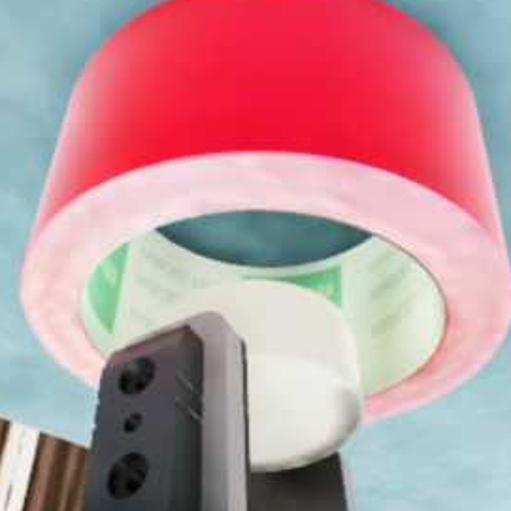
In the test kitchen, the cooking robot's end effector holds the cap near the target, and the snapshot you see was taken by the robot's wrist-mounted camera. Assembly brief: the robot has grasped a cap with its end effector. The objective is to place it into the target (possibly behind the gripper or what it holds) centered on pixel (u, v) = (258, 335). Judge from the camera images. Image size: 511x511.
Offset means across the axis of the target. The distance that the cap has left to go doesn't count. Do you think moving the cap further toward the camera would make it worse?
Yes
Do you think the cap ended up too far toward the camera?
Yes
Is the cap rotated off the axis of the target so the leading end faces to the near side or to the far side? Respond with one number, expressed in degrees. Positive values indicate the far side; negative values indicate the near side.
7
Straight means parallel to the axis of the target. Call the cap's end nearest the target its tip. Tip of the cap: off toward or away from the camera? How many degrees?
Away, 7°
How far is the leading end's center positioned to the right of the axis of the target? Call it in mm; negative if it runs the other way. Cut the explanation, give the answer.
-1.1
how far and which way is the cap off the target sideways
1.1 mm left
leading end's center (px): (252, 346)
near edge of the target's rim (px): (264, 210)
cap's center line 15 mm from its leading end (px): (253, 408)
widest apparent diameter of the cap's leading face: 201 px
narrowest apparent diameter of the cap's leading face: 125 px
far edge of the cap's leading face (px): (250, 401)
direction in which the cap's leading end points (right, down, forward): [0.03, -0.78, 0.63]
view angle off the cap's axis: 52 degrees
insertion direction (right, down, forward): [0.08, -0.84, 0.53]
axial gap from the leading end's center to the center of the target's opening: 4.7 mm
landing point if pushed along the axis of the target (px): (253, 326)
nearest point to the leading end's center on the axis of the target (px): (257, 354)
